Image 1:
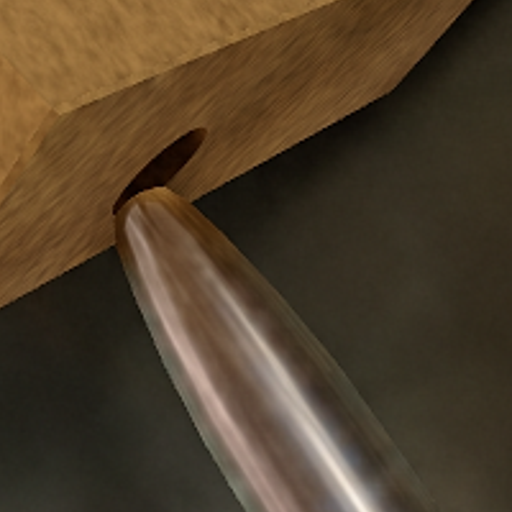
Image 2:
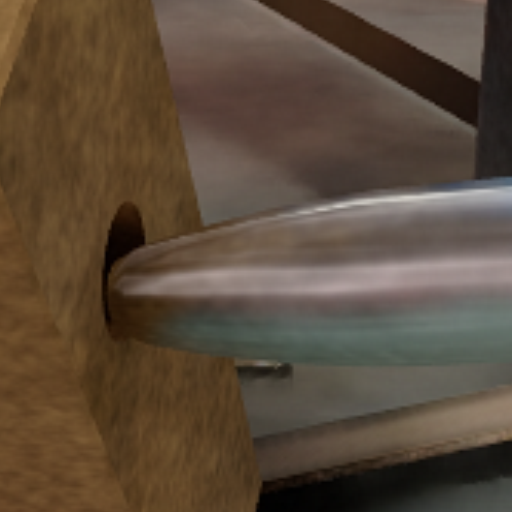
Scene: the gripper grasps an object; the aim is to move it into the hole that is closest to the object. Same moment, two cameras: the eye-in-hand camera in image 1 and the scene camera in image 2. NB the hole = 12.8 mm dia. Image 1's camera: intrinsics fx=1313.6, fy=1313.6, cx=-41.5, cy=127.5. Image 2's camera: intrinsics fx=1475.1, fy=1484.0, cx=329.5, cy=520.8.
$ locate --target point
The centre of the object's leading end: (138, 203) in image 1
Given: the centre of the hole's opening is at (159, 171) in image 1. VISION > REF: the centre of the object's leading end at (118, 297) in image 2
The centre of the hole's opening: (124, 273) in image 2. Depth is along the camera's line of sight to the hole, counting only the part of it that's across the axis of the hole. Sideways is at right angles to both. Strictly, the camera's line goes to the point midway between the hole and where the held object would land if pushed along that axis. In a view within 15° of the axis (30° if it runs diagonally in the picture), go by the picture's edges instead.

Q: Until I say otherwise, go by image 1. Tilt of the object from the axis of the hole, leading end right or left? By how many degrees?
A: Right, 9°
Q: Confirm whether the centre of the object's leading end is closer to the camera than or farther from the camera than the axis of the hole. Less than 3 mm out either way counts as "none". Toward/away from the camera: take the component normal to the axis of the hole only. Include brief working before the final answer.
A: Image 1: leading end at (138, 203), hole at (159, 171)
Image 2: leading end at (118, 297), hole at (124, 273)
Let g be the gap along the axis, d the offset away from image 1's camera, and s the offset to the right in image 1
s ≈ -3.8 mm
In image 1 it looks 0.8 mm out along the axis: 0.98 g + 0.22 d = 0.8
In image 2 it looks 2.1 mm across the axis (down is positive): 0.96 d - 0.28 s = 2.1
Solving: g = 0.6 mm, d = 1.1 mm
Final answer: none
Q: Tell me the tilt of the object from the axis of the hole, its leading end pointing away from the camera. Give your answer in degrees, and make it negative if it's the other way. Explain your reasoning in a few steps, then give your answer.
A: If it were straight, the object would be seen about 78° from end-on
It's seen about 67° from end-on
Its back end leans 78 - 67 = 11° closer to the camera, so its leading end points farther from the camera
Final answer: +11
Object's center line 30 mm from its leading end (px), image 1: (305, 459)
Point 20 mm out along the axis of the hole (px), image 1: (301, 319)
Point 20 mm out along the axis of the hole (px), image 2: (341, 294)
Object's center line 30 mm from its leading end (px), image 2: (443, 278)
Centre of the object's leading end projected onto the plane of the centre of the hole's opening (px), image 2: (112, 296)
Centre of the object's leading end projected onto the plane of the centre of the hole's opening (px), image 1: (134, 198)
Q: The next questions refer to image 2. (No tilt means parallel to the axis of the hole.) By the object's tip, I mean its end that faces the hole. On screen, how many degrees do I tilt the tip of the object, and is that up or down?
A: 8°, up
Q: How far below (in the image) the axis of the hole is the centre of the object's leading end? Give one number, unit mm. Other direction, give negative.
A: +2.2
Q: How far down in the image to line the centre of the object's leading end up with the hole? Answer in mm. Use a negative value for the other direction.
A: -2.2
